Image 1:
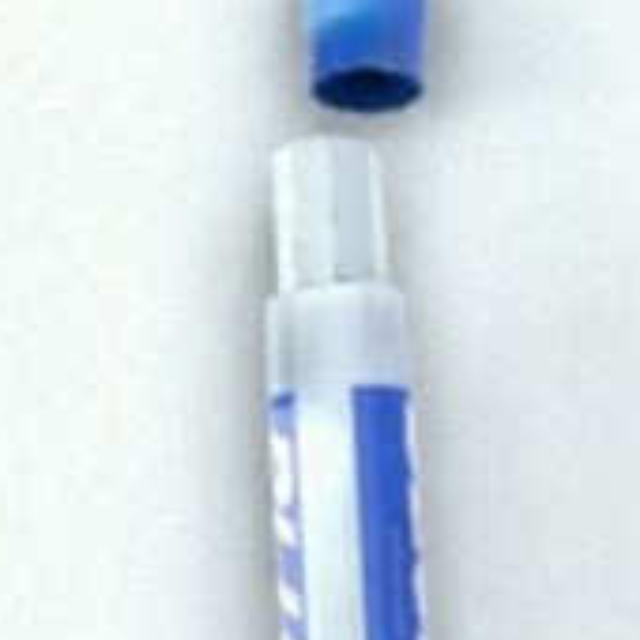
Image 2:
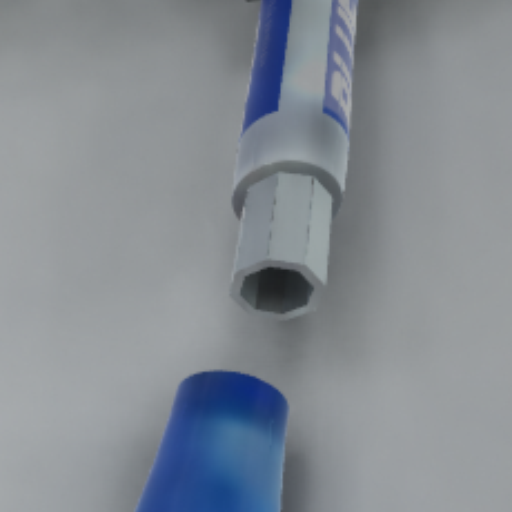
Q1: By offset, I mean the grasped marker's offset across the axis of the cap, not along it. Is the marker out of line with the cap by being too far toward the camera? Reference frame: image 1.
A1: Yes
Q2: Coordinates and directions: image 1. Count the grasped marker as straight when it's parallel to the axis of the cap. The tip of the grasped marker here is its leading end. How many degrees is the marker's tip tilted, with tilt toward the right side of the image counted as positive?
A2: -3°
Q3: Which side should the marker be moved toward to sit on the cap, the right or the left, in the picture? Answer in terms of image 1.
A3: right
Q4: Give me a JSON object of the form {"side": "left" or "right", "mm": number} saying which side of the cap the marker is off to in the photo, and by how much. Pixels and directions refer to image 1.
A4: {"side": "left", "mm": 5}
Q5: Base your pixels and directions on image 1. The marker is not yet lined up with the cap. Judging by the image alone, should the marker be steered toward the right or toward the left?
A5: Toward the right
